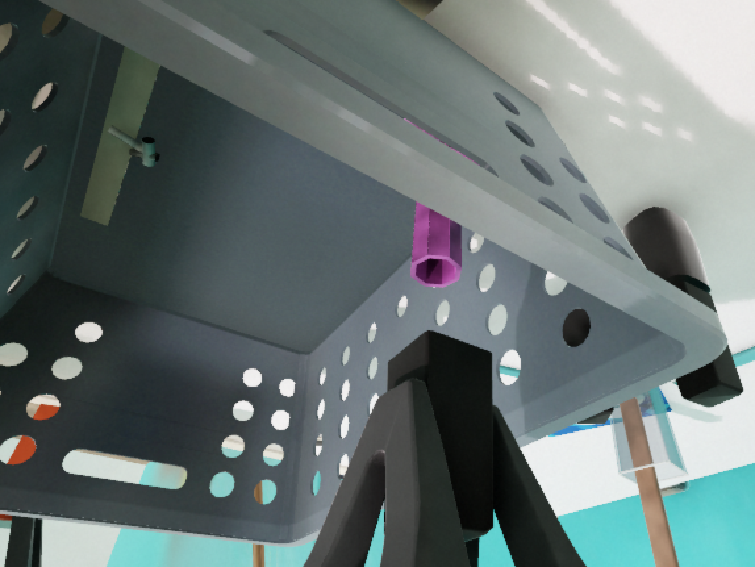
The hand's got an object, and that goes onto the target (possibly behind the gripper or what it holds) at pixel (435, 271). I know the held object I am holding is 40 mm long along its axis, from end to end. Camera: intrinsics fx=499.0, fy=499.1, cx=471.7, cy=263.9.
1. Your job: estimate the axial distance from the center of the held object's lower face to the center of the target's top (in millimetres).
27.9 mm
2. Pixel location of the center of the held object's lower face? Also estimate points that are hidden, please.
(439, 358)
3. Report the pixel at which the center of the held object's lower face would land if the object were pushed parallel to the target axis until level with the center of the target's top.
(441, 272)
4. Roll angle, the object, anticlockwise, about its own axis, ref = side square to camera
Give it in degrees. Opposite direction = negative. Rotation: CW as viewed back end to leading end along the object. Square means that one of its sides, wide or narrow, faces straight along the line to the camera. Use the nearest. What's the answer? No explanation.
-34
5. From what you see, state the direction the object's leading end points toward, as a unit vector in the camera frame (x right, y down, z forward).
[-0.04, -0.76, 0.64]
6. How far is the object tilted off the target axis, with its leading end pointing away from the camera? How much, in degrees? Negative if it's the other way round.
0
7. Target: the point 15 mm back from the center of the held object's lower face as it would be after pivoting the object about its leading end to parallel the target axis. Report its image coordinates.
(437, 416)
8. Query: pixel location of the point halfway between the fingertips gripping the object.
(439, 399)
